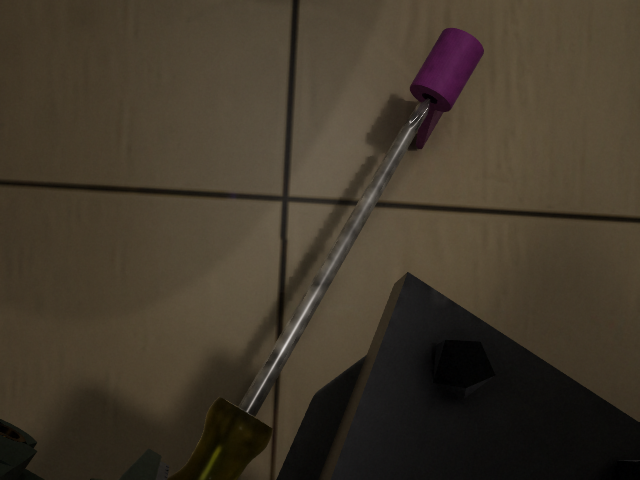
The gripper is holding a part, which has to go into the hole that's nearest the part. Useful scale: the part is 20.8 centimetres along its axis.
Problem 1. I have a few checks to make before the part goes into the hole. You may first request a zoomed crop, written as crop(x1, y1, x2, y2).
crop(380, 90, 480, 190)
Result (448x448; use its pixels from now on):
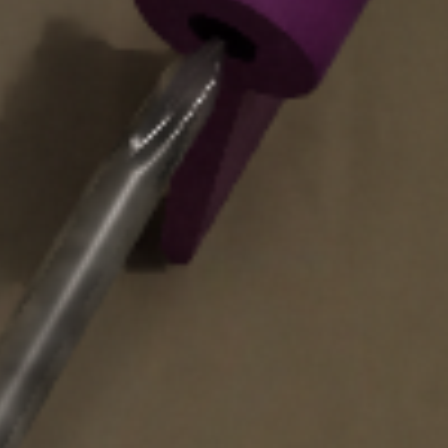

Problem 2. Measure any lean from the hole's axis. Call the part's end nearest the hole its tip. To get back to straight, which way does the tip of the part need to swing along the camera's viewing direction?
Toward the camera

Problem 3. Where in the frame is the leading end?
[218, 42]

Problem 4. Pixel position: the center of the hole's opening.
[224, 38]

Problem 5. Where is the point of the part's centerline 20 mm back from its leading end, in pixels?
[109, 229]

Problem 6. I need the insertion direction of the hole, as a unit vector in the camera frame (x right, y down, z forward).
[0.51, -0.86, 0.06]

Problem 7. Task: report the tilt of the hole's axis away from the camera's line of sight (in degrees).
69°

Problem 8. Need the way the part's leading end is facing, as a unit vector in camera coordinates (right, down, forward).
[0.49, -0.81, 0.31]

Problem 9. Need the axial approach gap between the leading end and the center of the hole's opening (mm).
1.1 mm
